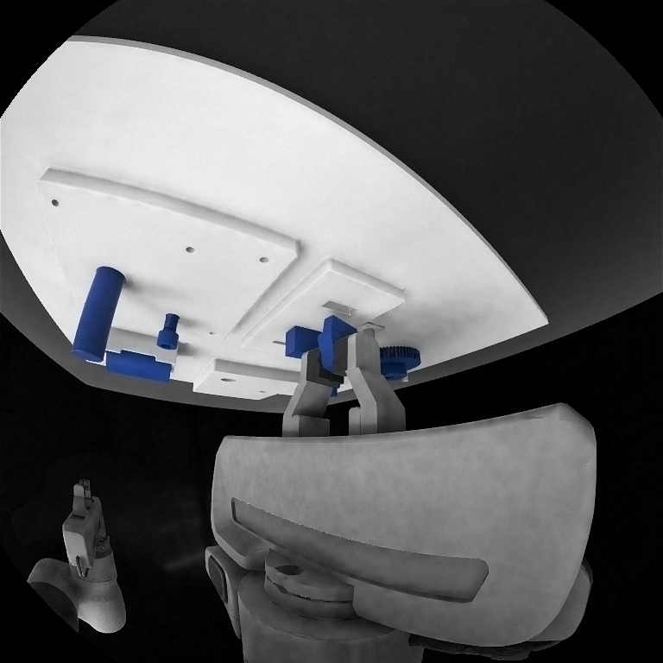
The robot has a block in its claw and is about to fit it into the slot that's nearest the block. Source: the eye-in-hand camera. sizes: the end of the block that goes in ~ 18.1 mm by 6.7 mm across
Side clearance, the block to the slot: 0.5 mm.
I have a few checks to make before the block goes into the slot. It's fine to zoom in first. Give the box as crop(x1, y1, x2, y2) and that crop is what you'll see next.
crop(290, 270, 390, 370)
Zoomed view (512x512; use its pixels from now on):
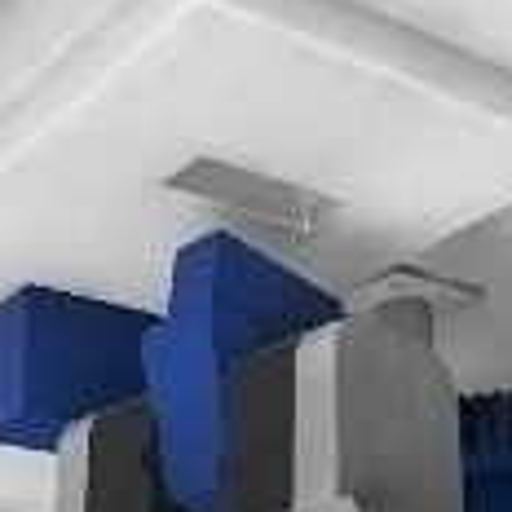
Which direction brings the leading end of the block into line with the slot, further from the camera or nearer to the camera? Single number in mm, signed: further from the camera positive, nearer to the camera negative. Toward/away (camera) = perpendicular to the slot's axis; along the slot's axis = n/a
-3.6
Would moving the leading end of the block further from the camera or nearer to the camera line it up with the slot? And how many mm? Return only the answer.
Nearer, 3.6 mm
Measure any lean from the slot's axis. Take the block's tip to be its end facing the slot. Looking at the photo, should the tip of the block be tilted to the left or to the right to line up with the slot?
To the left.
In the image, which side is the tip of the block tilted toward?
Right
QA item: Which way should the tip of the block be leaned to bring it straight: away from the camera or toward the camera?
The tip should be leaned 8° toward the camera.
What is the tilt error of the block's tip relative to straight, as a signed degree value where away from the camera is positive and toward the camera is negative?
+8°
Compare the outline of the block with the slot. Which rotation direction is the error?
Clockwise
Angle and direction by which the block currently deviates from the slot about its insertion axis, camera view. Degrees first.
7° clockwise
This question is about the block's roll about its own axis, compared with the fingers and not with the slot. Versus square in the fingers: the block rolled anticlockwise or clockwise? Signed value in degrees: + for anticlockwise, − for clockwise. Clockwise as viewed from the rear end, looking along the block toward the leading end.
2
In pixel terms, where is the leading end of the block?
(260, 277)
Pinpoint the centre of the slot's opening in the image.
(258, 196)
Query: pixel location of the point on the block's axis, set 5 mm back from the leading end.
(256, 318)
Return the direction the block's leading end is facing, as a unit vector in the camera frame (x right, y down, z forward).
[0.10, -0.86, 0.49]
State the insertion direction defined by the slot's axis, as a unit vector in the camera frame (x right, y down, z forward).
[-0.03, -0.92, 0.38]
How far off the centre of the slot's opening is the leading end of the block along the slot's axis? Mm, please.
7.6 mm
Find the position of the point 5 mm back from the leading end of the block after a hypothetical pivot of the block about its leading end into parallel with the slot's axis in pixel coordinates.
(263, 321)
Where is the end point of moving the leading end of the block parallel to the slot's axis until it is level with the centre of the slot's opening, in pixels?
(257, 211)
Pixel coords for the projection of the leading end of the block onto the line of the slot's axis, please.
(261, 262)
